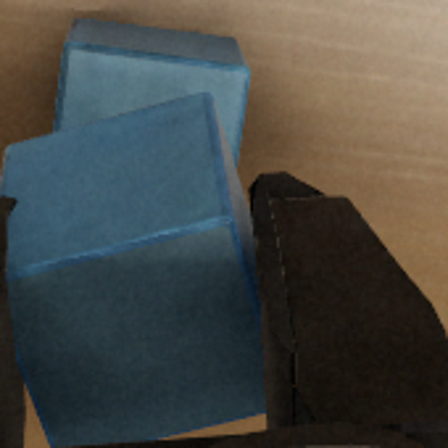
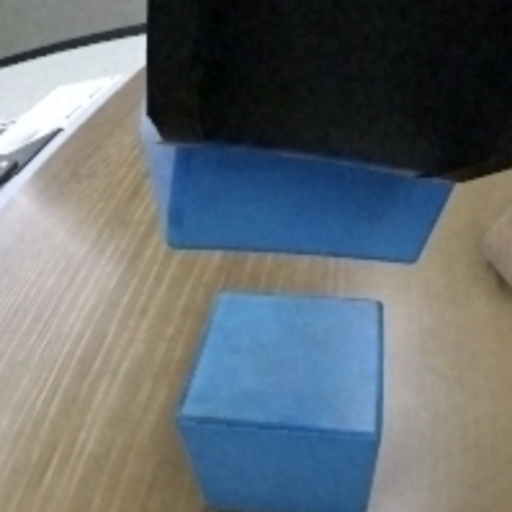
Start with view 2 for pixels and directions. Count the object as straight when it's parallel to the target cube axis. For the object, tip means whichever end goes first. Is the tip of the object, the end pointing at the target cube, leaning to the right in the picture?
No

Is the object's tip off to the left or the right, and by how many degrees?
The left, 19°

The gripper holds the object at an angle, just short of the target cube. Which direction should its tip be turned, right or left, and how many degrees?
Right, 19 degrees

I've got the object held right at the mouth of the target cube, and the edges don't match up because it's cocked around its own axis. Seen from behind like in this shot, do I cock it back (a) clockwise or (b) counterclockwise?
a

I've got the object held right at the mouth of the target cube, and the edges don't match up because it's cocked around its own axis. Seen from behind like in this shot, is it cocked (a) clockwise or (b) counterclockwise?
b

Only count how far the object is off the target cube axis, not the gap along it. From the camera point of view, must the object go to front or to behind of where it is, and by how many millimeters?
To behind, 2 mm

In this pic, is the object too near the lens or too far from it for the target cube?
Too near
